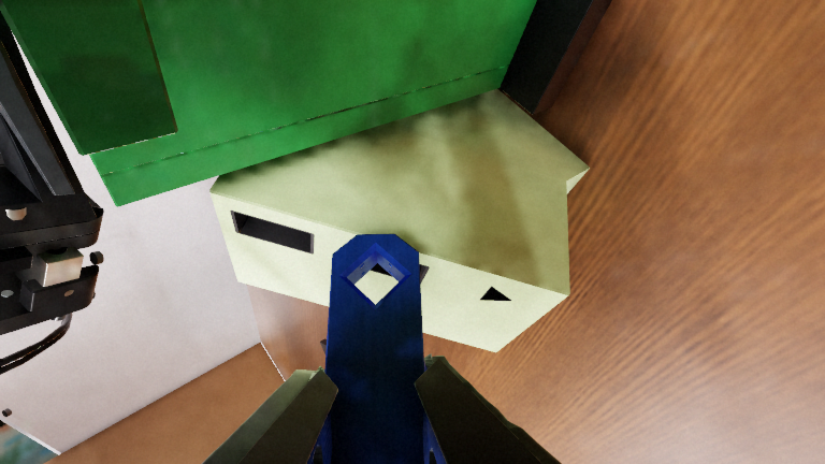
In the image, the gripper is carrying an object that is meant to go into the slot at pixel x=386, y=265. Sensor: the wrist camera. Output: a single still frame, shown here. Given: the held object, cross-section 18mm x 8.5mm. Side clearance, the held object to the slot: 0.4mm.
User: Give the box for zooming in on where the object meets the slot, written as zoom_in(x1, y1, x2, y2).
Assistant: zoom_in(130, 34, 560, 464)
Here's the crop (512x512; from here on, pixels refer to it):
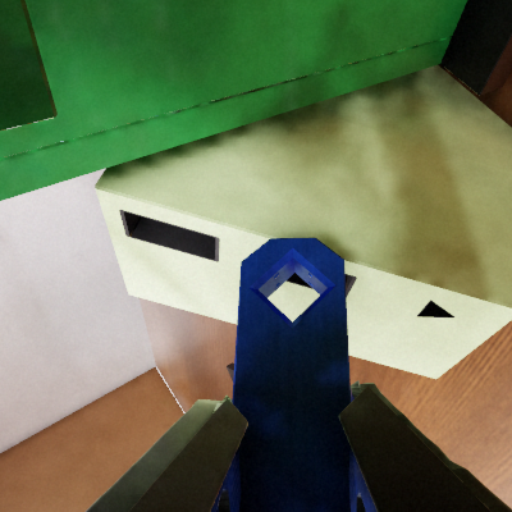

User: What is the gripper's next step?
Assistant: Swing the object's back end 14° to the left and 5° nearer to the camera, pivoting on its leading end. Roll it 10° clockwise, as seen from its back end. Move the object 3.5 mm to the right and 12.5 mm further from the camera. Then guide it straight in.

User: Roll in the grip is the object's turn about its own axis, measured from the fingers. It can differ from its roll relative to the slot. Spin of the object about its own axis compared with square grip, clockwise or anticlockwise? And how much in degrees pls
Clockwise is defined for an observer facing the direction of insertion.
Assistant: Anticlockwise, 2°
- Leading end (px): (294,247)
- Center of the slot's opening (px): (305,275)
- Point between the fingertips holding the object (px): (294,419)
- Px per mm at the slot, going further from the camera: 2.4
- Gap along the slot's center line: 2.2 mm
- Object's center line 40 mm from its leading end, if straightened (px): (224,480)
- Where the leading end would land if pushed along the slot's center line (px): (297,238)
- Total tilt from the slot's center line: 15°
